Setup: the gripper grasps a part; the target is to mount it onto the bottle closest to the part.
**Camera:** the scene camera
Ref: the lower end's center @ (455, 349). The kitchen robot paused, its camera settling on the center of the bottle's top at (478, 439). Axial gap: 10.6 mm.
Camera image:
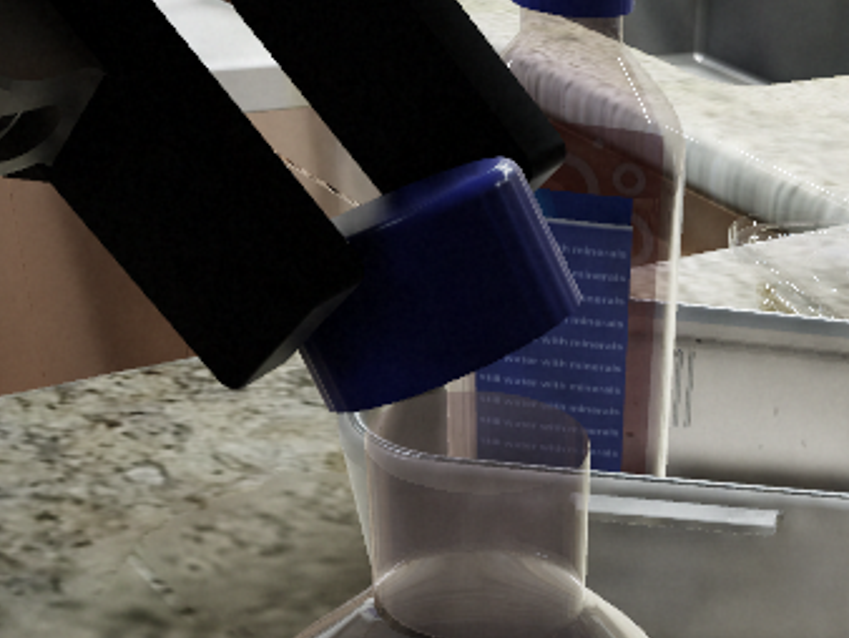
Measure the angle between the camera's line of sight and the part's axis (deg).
80°
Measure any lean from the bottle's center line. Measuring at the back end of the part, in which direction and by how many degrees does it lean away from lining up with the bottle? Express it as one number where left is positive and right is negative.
+25°
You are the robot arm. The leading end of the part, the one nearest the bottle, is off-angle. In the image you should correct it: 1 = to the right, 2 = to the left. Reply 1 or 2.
2
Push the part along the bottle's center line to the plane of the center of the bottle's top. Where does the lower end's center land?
(456, 434)
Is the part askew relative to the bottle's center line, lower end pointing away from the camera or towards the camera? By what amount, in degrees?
Towards, 13°
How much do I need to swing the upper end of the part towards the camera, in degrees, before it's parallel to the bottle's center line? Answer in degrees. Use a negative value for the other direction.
13
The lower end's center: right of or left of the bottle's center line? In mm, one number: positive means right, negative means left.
-2
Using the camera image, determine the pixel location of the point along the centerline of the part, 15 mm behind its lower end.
(392, 222)
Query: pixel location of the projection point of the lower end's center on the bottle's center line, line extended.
(477, 354)
